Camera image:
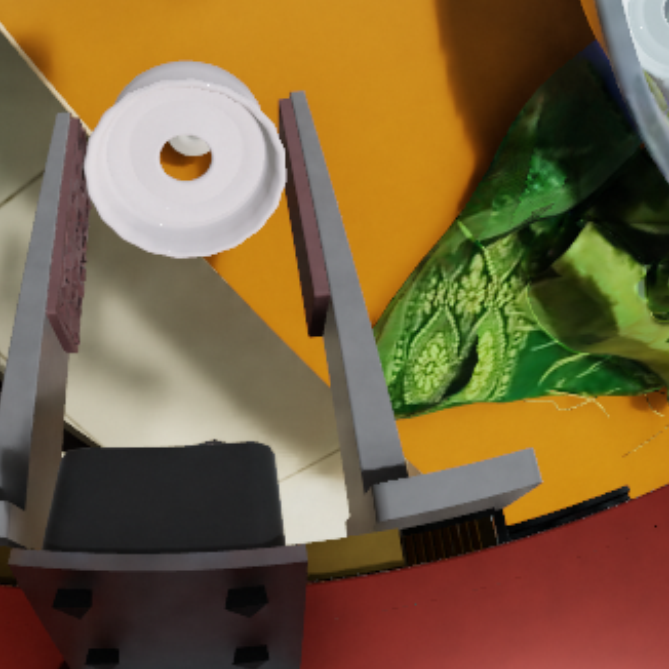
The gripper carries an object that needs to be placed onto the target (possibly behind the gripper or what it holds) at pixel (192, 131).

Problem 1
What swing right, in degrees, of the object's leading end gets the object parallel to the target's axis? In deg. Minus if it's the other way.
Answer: 2
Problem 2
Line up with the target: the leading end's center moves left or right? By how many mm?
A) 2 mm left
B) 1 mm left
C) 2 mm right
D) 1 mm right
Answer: C
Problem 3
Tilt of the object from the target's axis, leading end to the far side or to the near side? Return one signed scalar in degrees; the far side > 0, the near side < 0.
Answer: -6
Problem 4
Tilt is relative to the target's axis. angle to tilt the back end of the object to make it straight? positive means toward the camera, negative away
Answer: +6°
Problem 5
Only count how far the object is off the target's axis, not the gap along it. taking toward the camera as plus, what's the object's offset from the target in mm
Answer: +7 mm
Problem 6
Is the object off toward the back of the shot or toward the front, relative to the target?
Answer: Toward the front
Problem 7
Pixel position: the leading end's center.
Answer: [186, 135]
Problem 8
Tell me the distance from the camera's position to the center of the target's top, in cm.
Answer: 20.3 cm
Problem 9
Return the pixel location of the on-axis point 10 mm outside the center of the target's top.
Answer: [192, 141]
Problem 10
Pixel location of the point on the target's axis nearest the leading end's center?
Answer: [190, 161]
